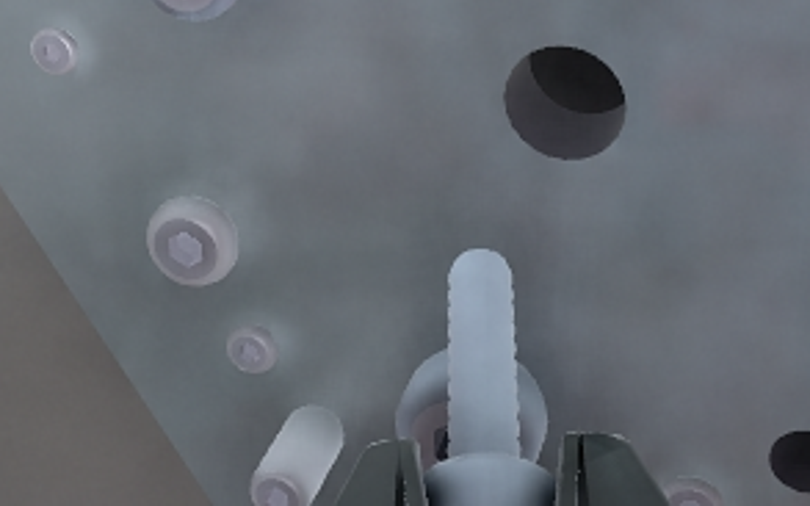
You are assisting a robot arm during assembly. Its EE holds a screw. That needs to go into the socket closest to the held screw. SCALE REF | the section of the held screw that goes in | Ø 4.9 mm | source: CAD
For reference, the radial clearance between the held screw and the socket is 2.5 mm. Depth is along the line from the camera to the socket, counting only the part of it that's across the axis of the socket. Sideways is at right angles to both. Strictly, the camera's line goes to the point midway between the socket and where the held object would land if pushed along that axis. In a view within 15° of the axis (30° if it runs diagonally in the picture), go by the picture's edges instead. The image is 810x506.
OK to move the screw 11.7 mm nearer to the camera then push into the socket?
No. Swing the screw's back end 18 degrees to the left and 3 degrees nearer to the camera, pivoting on its leading end. Then make that move, and guide it straight in.
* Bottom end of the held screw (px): (480, 270)
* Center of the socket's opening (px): (564, 103)
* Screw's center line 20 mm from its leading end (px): (484, 471)
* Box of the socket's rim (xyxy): [505, 46, 626, 160]
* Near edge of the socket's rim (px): (589, 52)
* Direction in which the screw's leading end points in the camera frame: [-0.02, -0.48, 0.88]
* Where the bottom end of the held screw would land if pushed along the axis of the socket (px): (507, 215)
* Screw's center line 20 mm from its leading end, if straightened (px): (403, 425)
